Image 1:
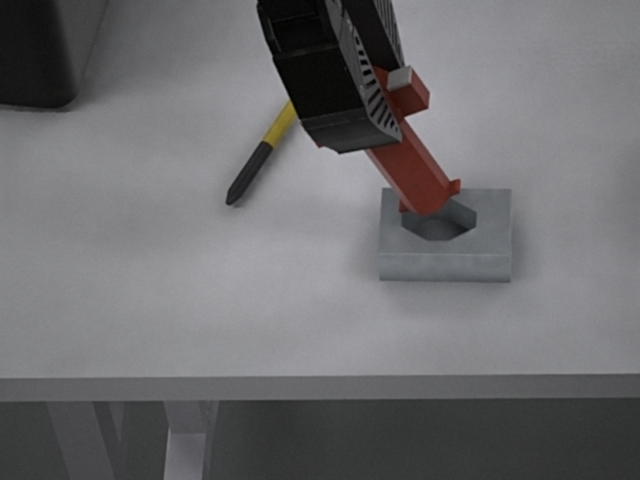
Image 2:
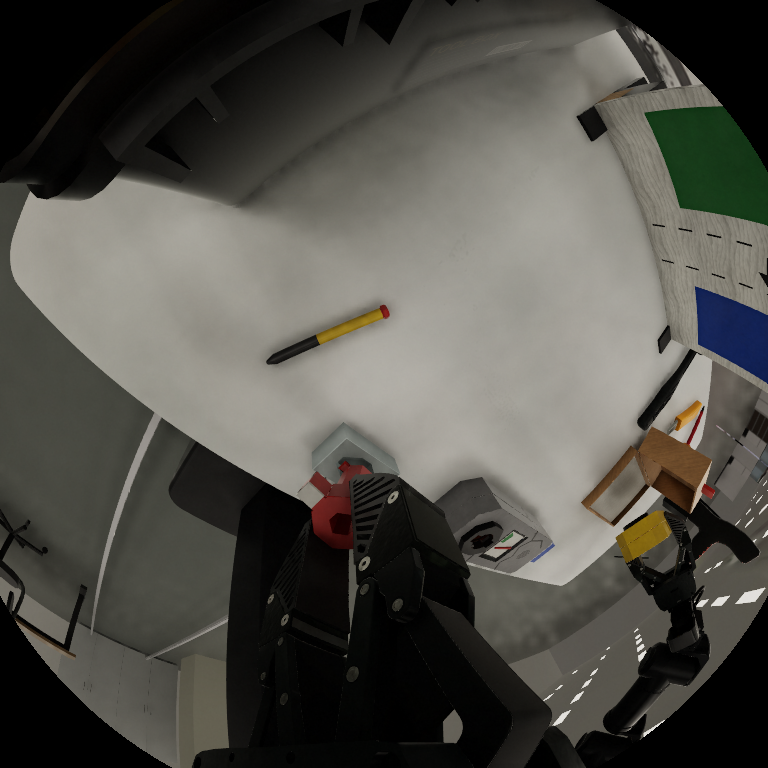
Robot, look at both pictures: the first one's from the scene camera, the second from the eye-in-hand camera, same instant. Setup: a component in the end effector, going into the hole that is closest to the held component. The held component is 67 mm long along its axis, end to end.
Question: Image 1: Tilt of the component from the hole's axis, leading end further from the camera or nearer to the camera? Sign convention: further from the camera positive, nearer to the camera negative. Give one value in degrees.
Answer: -9.5
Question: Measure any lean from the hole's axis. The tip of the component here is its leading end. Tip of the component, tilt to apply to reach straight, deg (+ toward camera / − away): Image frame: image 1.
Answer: -9.5°
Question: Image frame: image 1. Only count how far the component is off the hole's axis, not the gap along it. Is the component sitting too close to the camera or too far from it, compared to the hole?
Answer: Too far
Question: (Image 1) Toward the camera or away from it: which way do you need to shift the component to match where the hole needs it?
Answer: Toward
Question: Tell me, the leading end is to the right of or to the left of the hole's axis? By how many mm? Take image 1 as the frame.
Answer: 2 mm left
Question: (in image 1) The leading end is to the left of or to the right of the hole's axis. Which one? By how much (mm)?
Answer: 2 mm left
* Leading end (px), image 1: (432, 199)
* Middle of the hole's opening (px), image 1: (438, 219)
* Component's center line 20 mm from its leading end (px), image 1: (409, 168)
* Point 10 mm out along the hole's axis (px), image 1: (438, 204)
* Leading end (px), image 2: (357, 477)
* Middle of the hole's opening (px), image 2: (355, 470)
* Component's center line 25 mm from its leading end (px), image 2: (353, 491)
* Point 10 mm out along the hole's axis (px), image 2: (358, 480)
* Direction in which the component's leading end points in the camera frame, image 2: [0.03, -0.05, 1.00]
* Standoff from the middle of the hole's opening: 11 mm
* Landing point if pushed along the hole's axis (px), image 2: (355, 467)
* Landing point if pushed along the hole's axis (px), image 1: (433, 214)
